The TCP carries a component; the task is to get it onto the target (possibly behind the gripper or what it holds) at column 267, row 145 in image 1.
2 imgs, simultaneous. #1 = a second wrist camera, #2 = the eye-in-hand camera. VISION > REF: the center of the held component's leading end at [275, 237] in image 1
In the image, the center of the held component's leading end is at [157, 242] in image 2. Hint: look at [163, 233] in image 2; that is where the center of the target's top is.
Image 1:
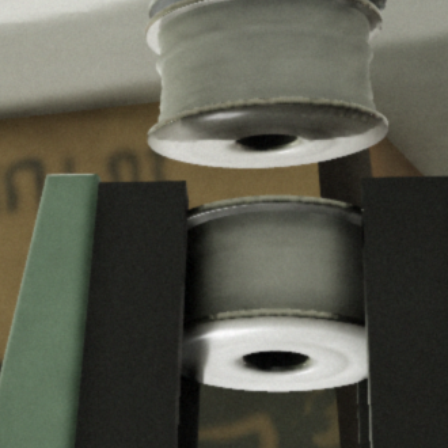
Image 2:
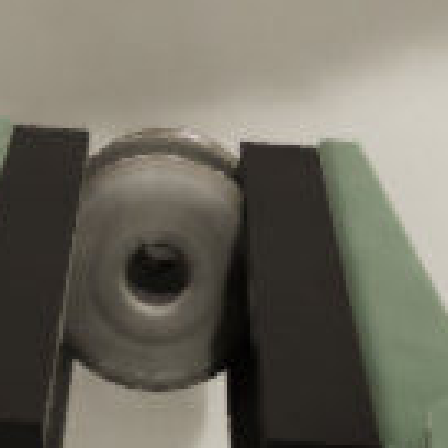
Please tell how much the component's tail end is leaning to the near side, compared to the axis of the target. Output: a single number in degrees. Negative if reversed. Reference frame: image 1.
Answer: 12

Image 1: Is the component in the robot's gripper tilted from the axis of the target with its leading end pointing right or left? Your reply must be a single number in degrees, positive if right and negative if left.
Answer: 2

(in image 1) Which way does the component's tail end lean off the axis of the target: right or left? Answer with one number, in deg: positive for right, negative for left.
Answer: -2

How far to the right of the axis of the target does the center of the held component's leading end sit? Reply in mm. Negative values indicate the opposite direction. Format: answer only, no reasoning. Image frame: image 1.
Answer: 0

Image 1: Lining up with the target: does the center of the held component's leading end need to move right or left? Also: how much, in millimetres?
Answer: 0 mm
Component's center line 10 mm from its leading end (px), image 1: [276, 343]
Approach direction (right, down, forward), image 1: [-0.03, -0.99, 0.15]
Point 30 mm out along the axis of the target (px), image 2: [157, 248]
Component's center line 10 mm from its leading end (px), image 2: [157, 270]
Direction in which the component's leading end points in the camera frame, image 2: [0.01, -0.02, 1.00]
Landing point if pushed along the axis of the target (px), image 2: [159, 238]
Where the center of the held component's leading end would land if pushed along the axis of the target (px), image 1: [271, 143]

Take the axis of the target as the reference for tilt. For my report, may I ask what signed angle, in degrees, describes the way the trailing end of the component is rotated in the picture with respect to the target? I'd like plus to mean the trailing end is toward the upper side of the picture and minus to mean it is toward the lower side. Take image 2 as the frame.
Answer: -12°

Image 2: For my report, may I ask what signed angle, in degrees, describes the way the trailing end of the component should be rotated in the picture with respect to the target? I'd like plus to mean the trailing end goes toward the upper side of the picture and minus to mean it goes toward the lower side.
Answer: +12°
